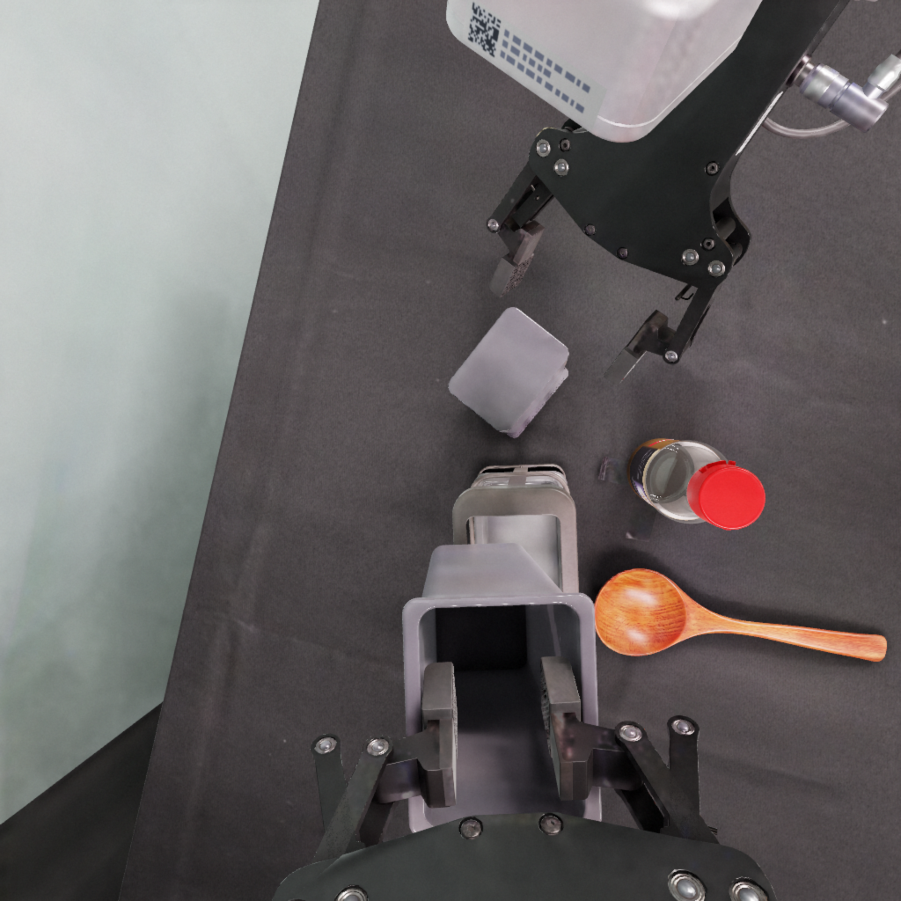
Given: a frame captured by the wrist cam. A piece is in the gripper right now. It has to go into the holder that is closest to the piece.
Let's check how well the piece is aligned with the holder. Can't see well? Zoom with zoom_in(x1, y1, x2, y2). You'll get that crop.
zoom_in(270, 470, 650, 850)
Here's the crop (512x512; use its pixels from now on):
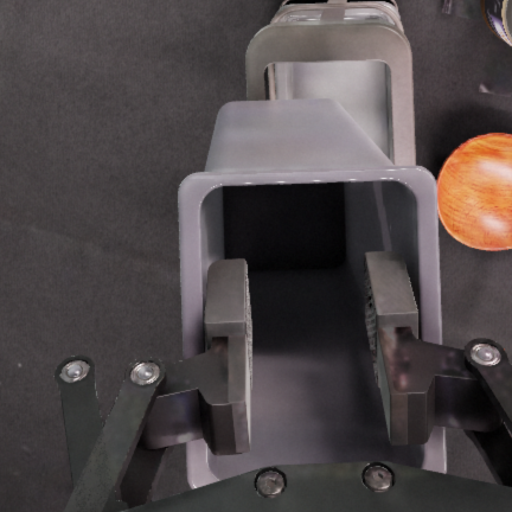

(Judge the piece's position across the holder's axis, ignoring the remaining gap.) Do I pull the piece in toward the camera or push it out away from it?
Pull it in toward the camera, 12 mm.

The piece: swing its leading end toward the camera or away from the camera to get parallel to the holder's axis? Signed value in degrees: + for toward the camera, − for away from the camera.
+5

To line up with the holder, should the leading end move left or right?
Right

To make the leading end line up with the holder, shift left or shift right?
Right

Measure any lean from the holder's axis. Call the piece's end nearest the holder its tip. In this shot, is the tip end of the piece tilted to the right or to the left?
It's tilted to the left.

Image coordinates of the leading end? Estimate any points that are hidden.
(282, 185)

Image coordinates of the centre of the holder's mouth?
(329, 147)

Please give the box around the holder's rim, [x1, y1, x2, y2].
[262, 60, 397, 232]

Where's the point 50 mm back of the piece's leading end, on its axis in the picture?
(291, 228)

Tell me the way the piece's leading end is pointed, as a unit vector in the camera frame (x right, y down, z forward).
[0.00, 0.01, 1.00]

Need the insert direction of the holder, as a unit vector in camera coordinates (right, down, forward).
[0.14, -0.04, 0.99]

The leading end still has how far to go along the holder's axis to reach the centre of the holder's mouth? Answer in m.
Can't tell exactly from nearly end-on: roughly 0.000 to 0.029 m. A look from the side would help.

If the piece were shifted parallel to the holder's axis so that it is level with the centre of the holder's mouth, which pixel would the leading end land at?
(288, 169)

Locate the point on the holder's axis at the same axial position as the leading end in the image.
(327, 161)

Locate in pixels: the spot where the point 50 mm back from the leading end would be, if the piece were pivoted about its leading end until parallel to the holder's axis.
(266, 237)
